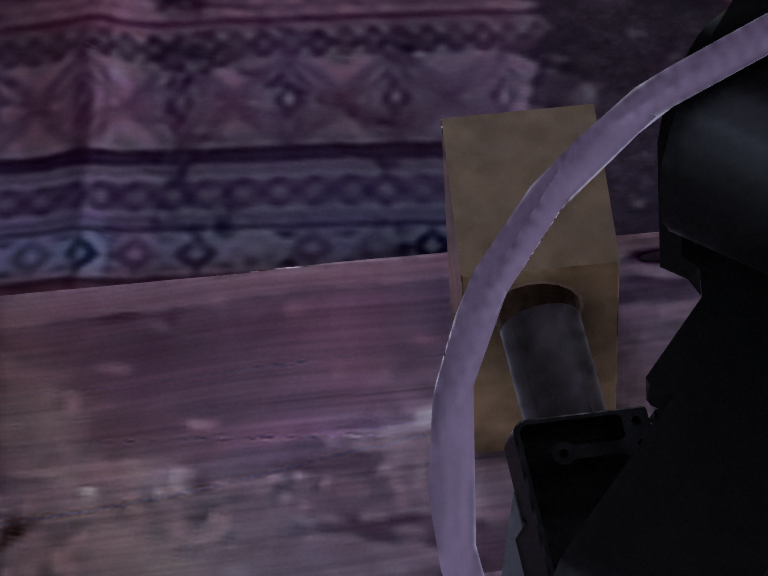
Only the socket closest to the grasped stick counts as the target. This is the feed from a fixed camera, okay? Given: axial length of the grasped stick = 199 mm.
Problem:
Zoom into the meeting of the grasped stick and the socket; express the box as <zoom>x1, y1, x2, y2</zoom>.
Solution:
<zoom>450, 230, 630, 410</zoom>
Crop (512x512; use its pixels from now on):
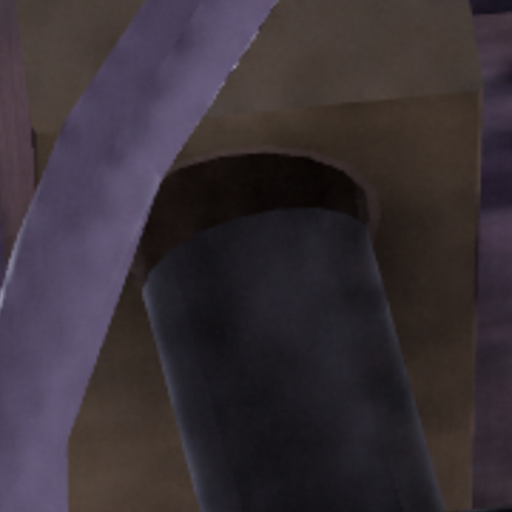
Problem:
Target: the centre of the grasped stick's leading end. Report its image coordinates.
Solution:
(256, 268)
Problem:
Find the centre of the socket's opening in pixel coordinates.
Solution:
(244, 227)
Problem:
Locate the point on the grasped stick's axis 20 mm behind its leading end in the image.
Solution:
(306, 444)
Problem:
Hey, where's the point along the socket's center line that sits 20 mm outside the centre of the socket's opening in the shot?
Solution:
(268, 392)
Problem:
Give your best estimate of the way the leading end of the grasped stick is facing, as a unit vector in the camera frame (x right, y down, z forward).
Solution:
[-0.22, -0.85, 0.48]
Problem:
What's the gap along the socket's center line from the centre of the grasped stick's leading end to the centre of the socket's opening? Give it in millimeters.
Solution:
6.2 mm
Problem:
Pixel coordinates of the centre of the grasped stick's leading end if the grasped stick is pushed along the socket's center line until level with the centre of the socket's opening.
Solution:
(249, 217)
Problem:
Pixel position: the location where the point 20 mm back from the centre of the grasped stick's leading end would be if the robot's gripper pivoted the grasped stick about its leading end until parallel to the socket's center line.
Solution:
(280, 434)
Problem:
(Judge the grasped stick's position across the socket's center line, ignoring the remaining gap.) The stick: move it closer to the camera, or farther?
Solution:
Farther
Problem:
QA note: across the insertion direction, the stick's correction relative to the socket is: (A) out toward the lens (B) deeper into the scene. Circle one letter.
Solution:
B
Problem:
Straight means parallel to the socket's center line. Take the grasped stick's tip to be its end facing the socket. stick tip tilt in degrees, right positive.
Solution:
-6.9
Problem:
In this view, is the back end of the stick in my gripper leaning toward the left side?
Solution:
No
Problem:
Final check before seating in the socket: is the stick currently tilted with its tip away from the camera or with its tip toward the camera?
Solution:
It is tilted with its tip 8.2° toward the camera.
